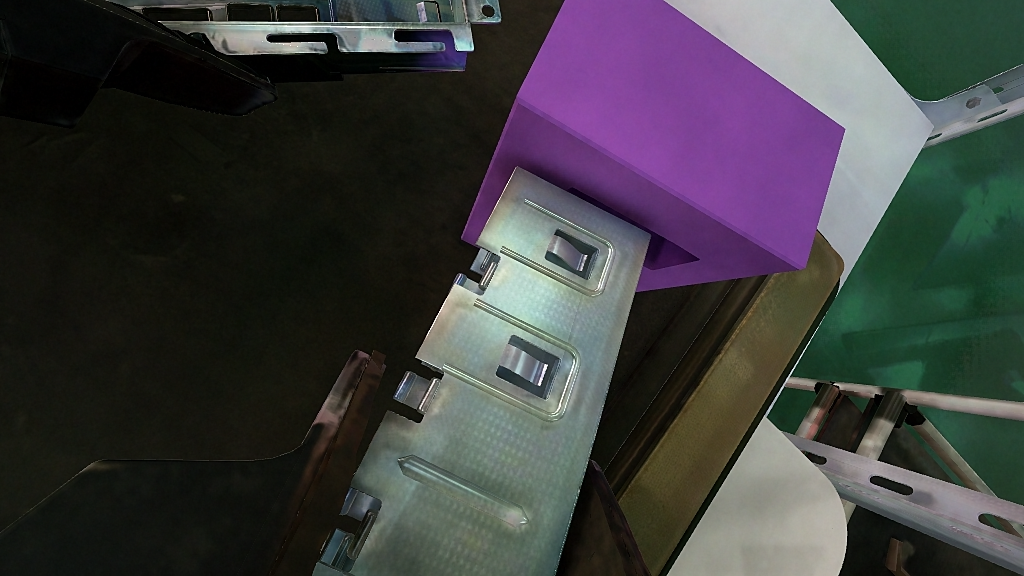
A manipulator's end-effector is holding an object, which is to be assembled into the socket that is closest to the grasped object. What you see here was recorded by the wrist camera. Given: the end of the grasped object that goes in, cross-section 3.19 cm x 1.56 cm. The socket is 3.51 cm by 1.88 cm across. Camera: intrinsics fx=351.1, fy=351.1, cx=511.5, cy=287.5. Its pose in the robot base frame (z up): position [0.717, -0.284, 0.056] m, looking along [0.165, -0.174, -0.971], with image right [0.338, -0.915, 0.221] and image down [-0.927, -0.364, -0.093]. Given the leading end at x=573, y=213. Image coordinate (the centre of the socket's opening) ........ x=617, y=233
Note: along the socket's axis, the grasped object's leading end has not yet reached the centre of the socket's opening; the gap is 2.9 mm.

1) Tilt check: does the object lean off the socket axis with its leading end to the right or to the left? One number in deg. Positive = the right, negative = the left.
-1
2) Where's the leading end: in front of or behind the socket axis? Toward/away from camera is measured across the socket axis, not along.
In front
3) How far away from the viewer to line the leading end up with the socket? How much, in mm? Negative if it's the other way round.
8
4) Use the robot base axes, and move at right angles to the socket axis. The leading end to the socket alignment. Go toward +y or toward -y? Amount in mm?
13 mm -y
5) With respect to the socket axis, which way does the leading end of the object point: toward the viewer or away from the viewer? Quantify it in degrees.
11° away
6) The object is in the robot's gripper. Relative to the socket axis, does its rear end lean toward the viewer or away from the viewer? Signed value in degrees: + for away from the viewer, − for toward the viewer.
-11
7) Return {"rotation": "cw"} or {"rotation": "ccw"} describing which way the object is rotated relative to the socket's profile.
{"rotation": "ccw"}
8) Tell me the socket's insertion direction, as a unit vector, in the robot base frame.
[1.00, -0.07, 0.00]
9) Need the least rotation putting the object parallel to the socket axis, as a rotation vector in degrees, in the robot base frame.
[-1, -11, 3]
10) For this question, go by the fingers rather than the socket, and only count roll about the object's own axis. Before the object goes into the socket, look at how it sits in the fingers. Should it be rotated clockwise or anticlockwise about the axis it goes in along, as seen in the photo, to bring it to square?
It should be rotated clockwise.
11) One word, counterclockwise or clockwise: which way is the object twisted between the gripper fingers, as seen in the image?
counterclockwise
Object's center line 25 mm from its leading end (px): x=531, y=309
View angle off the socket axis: 66°
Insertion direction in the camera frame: [0.40, -0.90, 0.18]
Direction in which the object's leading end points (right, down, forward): [0.40, -0.84, 0.37]
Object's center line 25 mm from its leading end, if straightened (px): x=529, y=314
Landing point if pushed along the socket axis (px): x=578, y=202
